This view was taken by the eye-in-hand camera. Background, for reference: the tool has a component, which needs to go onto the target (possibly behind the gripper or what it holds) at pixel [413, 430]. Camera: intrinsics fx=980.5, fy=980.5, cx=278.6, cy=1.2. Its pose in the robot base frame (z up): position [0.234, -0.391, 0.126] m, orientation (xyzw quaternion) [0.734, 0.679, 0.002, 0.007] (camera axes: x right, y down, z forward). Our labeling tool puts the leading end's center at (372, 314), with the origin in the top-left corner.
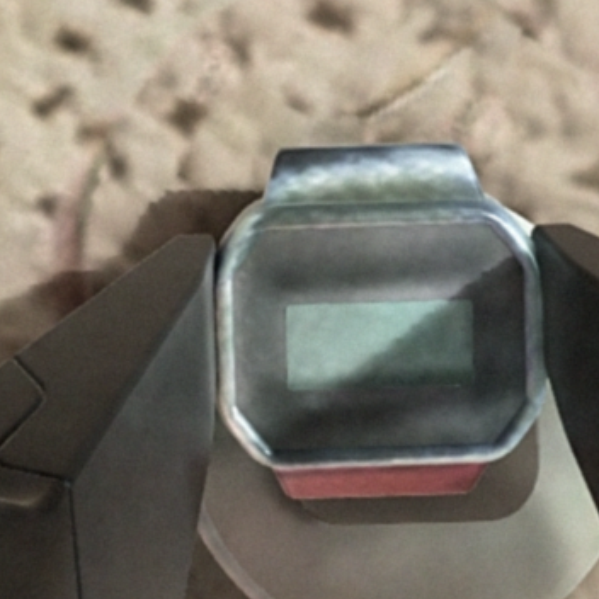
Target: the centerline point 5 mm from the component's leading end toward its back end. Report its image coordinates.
(377, 330)
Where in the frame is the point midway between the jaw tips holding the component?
(354, 277)
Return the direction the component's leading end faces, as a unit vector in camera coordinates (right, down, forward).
[0.00, -0.02, 1.00]
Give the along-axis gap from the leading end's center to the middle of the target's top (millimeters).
7.0 mm
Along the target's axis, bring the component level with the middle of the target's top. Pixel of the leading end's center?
(367, 295)
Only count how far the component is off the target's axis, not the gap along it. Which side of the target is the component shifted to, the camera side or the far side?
The camera side, 16.9 mm.
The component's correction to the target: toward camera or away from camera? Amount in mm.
Away from camera, 16.9 mm.
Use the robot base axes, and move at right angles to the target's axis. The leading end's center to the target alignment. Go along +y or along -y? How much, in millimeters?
+y, 4.2 mm
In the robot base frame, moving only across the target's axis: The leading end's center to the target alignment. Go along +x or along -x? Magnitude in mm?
+x, 16.4 mm
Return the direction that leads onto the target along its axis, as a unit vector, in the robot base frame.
[0.00, 0.00, -1.00]
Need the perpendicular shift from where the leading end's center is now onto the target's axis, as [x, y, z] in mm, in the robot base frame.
[16.4, 4.2, 0.0]
